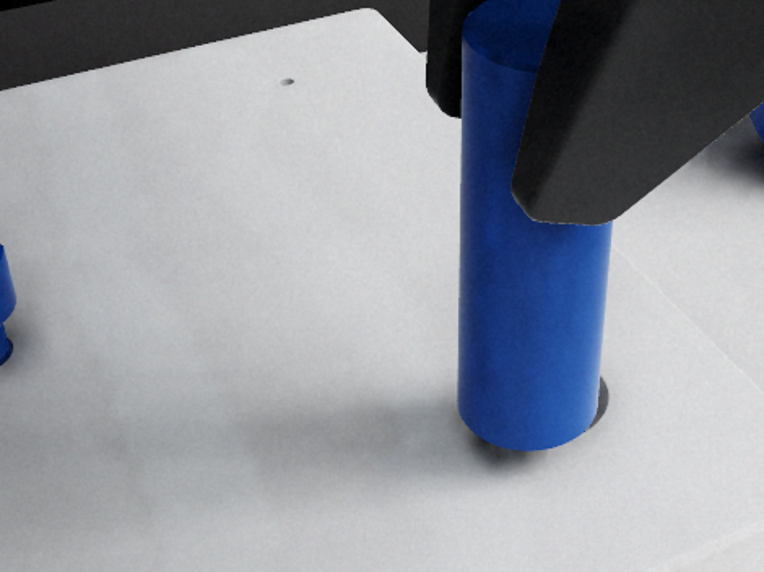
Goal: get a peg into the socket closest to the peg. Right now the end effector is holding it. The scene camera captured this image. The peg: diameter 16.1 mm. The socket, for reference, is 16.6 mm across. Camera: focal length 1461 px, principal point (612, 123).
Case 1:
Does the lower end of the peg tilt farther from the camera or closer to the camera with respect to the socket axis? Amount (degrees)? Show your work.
If it were straight, the peg would be seen about 50° from end-on
It's seen about 46° from end-on
Its back end leans 50 - 46 = 4° closer to the camera, so its lower end points farther from the camera
Answer: farther, 4°
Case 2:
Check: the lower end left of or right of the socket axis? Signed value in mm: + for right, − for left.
-1.4
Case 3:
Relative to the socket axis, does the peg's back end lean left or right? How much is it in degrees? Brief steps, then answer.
Lower end at (527, 403)
30 mm back along its center line: (538, 191)
If it were straight, that would be at (515, 180)
The difference has a component of 21.5 px right
At about 9.57 px/mm, that's 21.5 / 9.57 = 2.2 mm
Its back end leans asin(2.2 / 30) = 4° that way, so its lower end points left
Answer: right, 4°
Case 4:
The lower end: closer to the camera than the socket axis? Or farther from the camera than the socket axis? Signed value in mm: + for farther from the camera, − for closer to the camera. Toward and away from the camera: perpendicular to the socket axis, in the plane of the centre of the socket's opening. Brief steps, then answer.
Lower end at (527, 403), socket at (538, 396)
Gap along the axis ≈ 5.4 mm
Pushed straight in, it lands at (529, 439)
Its miss has a component of 41.8 px closer to the camera
Scale that way ≈ 5.54 px/mm
Offset = 41.8 / 5.54 = 7.5 mm
Answer: -7.5
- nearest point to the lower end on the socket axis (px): (537, 361)
